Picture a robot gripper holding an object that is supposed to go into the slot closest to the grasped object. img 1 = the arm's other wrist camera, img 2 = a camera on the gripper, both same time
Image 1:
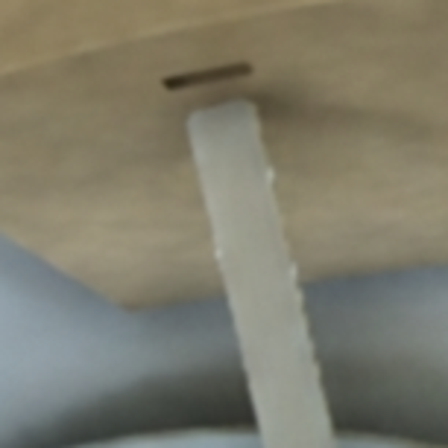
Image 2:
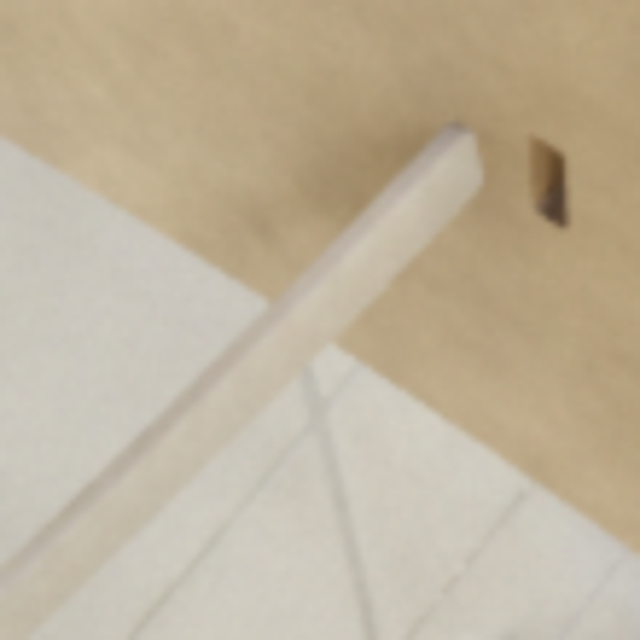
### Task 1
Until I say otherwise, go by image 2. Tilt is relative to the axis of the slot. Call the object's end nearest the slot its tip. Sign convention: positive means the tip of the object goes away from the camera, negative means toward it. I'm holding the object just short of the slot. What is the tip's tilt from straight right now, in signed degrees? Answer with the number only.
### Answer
-7
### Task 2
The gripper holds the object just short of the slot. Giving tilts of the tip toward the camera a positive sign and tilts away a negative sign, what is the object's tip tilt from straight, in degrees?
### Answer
+7°
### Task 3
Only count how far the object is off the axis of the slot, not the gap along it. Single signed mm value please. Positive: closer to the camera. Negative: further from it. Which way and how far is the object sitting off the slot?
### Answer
-1.6
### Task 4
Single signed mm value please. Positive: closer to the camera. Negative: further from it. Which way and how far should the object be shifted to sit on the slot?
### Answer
1.6
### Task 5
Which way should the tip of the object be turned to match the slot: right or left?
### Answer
Left
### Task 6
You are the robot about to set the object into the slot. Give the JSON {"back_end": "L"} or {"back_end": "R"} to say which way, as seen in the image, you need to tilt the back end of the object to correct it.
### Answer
{"back_end": "R"}
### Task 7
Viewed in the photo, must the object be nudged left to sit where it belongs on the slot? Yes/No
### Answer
No
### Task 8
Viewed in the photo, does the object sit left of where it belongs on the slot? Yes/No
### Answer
Yes
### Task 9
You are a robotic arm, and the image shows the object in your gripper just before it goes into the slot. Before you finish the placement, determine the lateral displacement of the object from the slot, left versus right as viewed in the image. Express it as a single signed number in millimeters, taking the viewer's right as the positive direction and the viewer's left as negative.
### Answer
-4.1 mm
